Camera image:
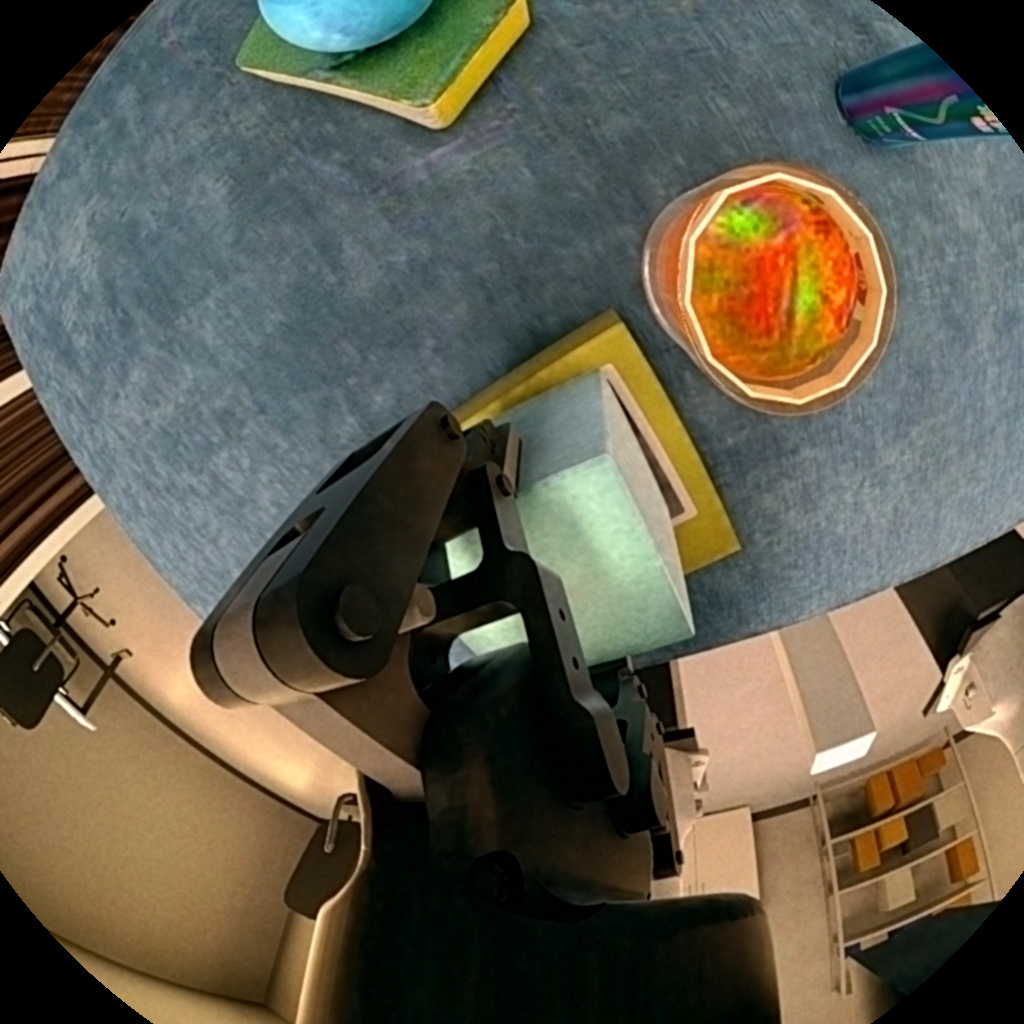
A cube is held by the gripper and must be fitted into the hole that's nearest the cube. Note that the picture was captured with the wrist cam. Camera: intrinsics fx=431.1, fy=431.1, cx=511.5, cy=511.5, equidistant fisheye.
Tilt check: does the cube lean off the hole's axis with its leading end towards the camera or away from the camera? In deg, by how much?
0°

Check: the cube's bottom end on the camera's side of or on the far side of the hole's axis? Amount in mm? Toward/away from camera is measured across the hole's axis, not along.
7.5 mm to the camera's side

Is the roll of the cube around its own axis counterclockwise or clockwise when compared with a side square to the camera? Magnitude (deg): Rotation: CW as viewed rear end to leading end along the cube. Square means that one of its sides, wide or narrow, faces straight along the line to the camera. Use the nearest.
32° counterclockwise

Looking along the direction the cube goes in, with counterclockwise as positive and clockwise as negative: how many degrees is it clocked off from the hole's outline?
-5°

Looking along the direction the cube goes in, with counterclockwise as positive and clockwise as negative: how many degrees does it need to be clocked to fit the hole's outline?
5°

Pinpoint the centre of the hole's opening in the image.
(575, 489)

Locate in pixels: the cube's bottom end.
(558, 475)

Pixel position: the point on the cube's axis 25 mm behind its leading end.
(555, 510)

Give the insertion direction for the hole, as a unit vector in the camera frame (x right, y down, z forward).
[0.12, -0.57, 0.81]

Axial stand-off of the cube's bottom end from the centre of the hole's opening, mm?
1.6 mm

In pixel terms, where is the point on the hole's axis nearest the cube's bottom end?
(575, 491)

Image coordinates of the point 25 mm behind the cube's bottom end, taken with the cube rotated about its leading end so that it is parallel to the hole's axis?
(556, 510)

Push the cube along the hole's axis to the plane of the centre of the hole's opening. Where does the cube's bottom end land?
(558, 474)
